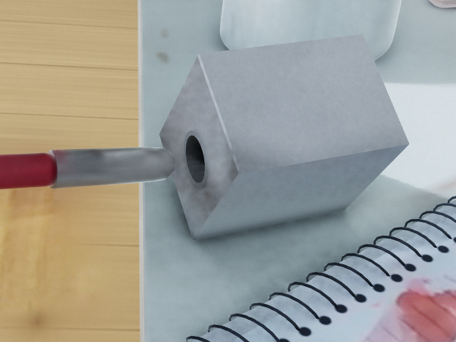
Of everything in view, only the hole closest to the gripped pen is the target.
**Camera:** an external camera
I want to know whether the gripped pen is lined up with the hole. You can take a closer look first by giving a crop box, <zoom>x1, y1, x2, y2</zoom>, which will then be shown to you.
<zoom>70, 90, 250, 270</zoom>
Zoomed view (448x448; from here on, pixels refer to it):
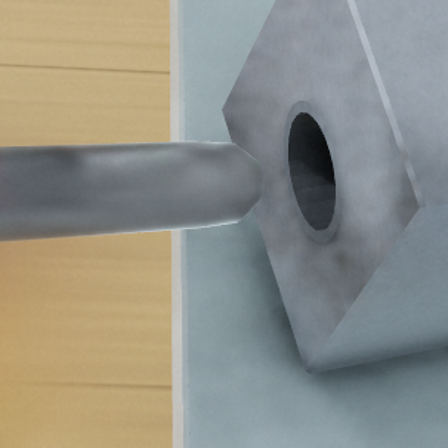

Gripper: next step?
Swing the gripped pen's back end 5.9° down in the image and 4.5° farther from the camera, pivoting on its leading end. Then push it straight in.

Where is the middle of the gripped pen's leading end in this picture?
(258, 181)

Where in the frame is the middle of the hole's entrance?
(311, 171)

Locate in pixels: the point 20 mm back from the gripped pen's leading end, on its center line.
(113, 188)

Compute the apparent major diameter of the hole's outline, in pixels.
121

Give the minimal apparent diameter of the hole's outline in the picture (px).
44

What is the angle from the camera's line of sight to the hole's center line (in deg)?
68.7

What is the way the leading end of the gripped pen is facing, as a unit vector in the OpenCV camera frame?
[0.88, -0.05, 0.46]

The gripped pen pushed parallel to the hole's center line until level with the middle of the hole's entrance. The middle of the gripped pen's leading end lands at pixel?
(309, 172)

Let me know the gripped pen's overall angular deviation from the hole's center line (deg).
7.4
